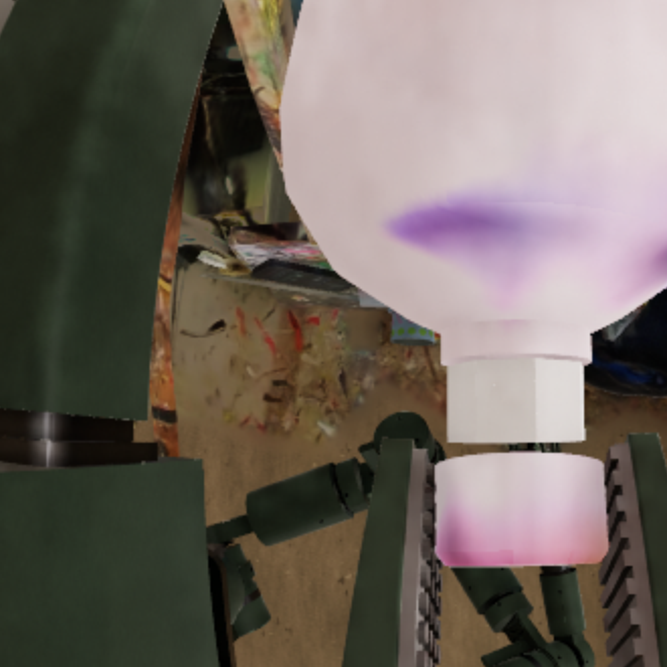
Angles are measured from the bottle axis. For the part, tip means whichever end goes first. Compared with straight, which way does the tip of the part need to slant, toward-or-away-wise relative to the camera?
Toward the camera
